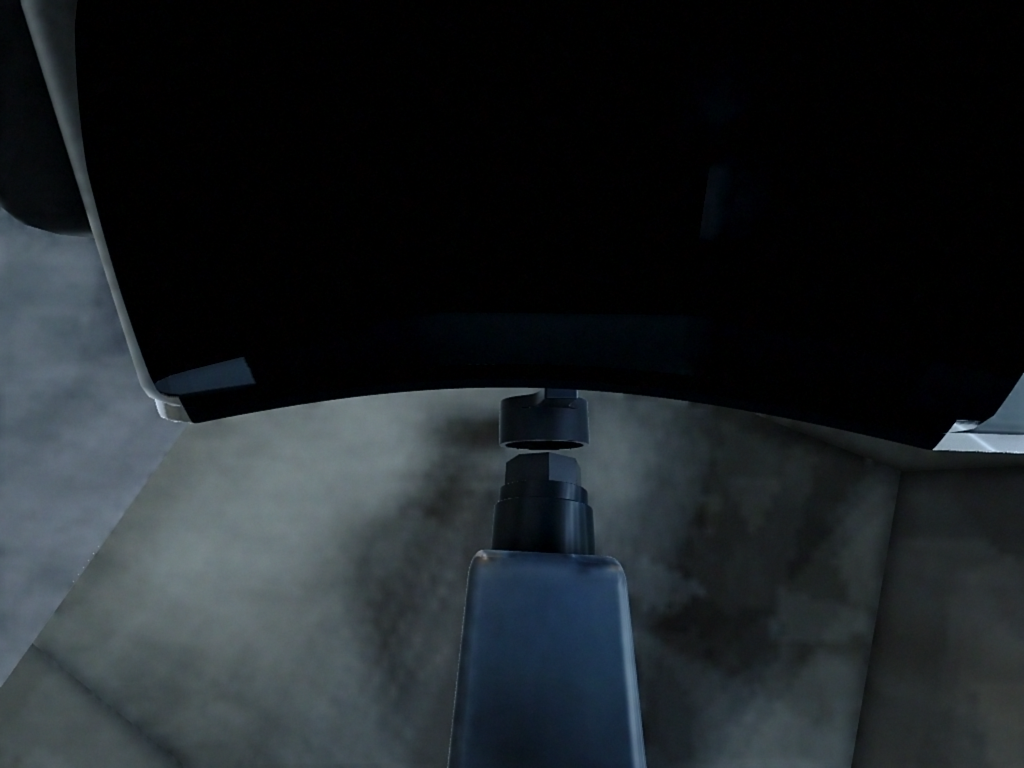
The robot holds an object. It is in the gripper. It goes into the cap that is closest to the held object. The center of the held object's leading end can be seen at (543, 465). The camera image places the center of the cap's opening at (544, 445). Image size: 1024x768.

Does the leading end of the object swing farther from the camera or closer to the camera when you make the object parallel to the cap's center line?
Closer

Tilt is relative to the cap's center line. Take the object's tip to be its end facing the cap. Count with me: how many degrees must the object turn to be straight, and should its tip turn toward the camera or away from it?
15 degrees, toward the camera.

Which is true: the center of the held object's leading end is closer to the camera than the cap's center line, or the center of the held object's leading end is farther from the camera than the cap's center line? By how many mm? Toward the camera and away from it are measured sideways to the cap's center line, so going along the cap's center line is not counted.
Unclear from this view: somewhere between 2.0 mm closer and 10.0 mm farther. I'd look again from closer, or from another side.

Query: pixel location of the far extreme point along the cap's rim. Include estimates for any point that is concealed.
(544, 449)

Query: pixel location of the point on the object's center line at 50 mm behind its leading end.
(542, 651)

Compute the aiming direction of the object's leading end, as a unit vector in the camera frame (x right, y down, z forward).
[0.05, -0.85, 0.53]

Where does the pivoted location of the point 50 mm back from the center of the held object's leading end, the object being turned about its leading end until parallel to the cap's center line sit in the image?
(546, 638)

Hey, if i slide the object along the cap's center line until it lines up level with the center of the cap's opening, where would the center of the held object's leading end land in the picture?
(543, 446)

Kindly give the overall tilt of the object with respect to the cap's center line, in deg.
15°
